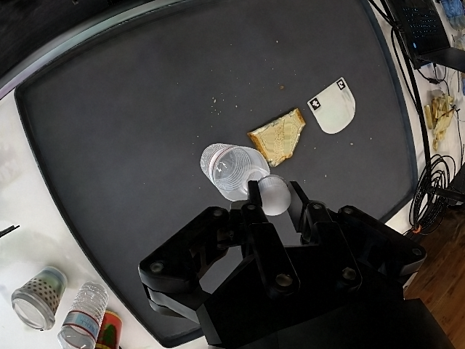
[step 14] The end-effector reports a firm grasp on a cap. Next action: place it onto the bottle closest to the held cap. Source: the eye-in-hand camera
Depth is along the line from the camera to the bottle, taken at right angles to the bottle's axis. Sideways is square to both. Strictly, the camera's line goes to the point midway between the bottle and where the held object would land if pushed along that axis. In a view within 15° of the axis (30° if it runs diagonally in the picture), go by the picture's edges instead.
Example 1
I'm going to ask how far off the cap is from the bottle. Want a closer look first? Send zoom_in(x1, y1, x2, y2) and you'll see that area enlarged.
zoom_in(230, 130, 330, 230)
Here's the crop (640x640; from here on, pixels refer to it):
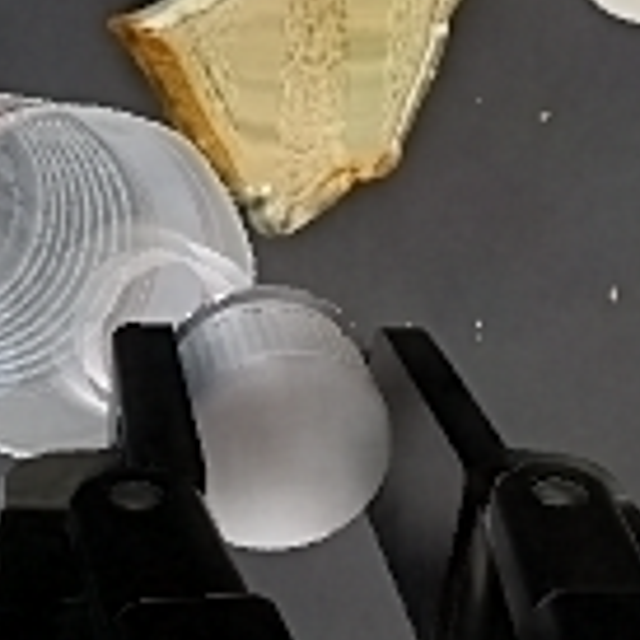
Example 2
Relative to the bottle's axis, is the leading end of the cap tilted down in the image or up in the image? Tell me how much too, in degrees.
up, 18°
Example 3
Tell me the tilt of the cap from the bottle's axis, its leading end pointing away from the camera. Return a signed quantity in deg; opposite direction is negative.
+6
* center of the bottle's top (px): [176, 341]
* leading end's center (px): [259, 389]
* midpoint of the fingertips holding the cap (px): [262, 399]
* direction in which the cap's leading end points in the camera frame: [0.00, -0.38, 0.92]
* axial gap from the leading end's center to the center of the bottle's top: 28.8 mm
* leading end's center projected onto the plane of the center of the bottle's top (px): [175, 342]
